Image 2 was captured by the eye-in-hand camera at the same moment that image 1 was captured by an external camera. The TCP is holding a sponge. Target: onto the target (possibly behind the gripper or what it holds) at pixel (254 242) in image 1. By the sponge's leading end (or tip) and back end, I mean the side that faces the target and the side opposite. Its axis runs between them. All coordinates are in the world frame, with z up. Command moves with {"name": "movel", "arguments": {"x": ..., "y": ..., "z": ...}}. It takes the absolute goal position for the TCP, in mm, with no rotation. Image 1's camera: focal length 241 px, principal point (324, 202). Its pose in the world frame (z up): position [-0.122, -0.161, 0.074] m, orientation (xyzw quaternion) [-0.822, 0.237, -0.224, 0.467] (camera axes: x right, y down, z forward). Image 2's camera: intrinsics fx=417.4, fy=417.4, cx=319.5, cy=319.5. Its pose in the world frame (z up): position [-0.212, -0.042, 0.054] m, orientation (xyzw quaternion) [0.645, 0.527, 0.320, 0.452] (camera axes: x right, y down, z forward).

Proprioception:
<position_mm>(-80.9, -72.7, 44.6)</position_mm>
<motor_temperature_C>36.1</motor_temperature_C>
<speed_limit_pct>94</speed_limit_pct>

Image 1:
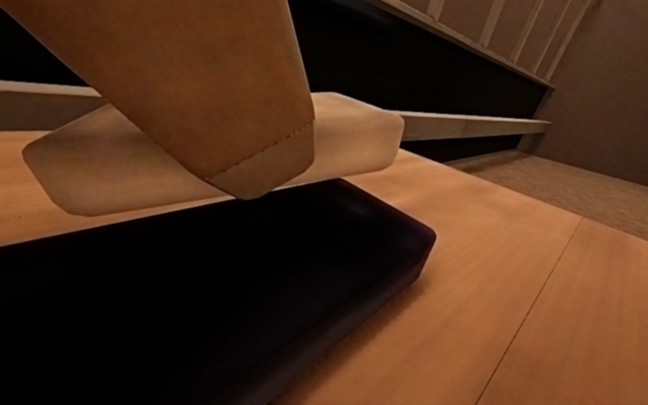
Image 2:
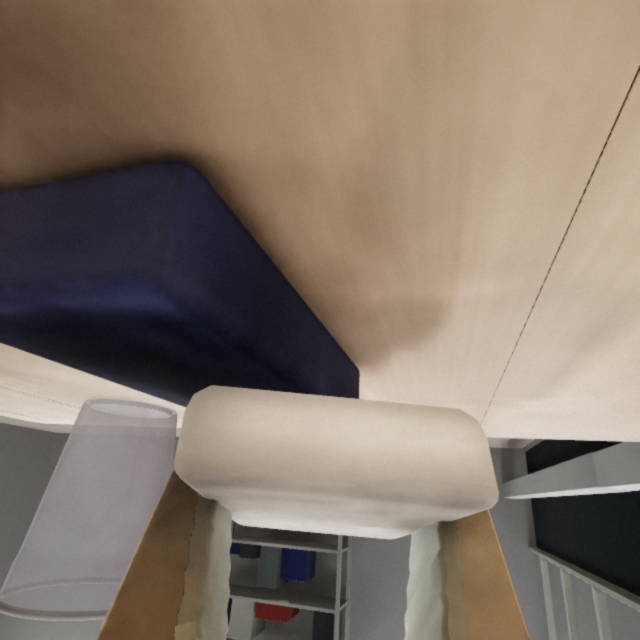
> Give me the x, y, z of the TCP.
(-80.9, -72.7, 44.6)
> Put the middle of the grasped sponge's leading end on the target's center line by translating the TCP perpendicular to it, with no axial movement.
{"name": "movel", "arguments": {"x": -94.2, "y": -105.3, "z": 44.6}}
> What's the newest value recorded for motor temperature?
36.1 C
